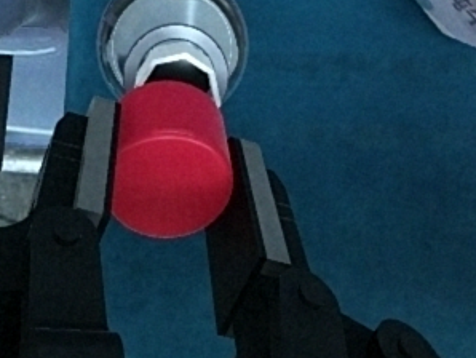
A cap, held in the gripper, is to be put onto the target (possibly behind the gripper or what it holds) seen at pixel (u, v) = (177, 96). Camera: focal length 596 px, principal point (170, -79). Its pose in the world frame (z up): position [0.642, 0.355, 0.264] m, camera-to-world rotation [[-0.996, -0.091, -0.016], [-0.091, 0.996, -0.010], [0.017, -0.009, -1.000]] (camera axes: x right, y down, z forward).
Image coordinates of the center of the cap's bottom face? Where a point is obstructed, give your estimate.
(165, 131)
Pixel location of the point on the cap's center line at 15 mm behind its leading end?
(167, 172)
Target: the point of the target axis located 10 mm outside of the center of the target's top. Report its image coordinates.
(178, 106)
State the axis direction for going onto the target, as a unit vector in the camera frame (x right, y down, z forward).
[-0.02, 0.01, 1.00]
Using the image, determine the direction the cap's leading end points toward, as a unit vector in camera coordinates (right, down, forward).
[-0.03, -0.31, 0.95]
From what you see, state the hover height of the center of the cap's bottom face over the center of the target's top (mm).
16
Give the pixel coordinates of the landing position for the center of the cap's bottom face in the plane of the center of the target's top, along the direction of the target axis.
(165, 112)
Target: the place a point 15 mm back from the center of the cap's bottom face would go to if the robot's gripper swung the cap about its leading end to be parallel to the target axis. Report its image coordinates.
(166, 153)
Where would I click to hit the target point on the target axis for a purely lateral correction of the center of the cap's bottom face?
(179, 113)
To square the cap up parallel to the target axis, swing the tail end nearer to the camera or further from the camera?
nearer
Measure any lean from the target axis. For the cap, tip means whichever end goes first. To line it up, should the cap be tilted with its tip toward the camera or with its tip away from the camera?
Tilt it 19° with its tip away from the camera.
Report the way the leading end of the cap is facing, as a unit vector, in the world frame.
[0.04, -0.32, -0.95]
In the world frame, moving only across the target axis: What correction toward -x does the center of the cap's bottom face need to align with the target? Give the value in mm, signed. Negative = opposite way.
3
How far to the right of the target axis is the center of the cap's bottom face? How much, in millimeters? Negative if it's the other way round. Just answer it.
-4
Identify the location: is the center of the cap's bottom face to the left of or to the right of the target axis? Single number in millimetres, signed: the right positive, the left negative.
-4
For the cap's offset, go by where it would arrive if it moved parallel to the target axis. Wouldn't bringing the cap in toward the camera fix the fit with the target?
Yes
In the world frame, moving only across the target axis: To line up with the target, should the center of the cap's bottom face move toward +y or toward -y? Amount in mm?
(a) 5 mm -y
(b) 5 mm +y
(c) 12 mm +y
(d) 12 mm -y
a
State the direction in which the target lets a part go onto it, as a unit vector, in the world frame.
[0.00, 0.00, -1.00]
